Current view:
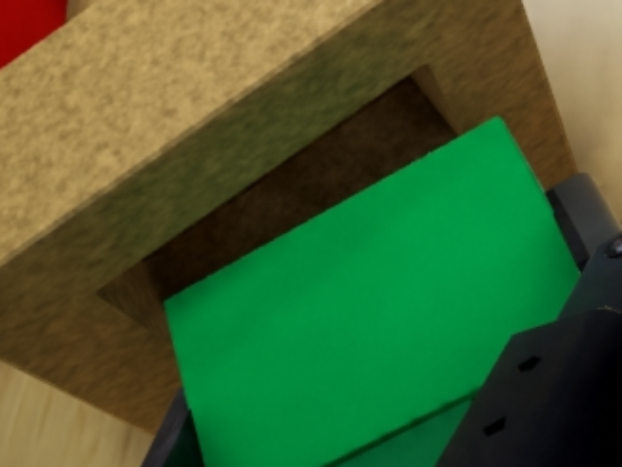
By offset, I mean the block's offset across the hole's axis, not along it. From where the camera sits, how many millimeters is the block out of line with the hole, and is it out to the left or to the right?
6.9 mm, to the right
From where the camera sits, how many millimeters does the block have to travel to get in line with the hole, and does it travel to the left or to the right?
6.9 mm, to the left
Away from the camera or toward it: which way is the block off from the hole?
away
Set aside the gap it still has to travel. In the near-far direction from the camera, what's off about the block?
It's too far from the camera.
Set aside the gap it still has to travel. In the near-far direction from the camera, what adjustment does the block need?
Move it nearer the camera.
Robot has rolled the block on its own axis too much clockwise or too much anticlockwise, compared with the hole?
anticlockwise
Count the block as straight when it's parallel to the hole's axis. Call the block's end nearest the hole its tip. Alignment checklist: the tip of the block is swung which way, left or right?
right
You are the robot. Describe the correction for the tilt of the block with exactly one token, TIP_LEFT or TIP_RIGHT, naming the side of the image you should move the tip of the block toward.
TIP_LEFT
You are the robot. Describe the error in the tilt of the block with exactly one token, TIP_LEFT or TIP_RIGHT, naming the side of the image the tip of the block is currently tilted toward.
TIP_RIGHT
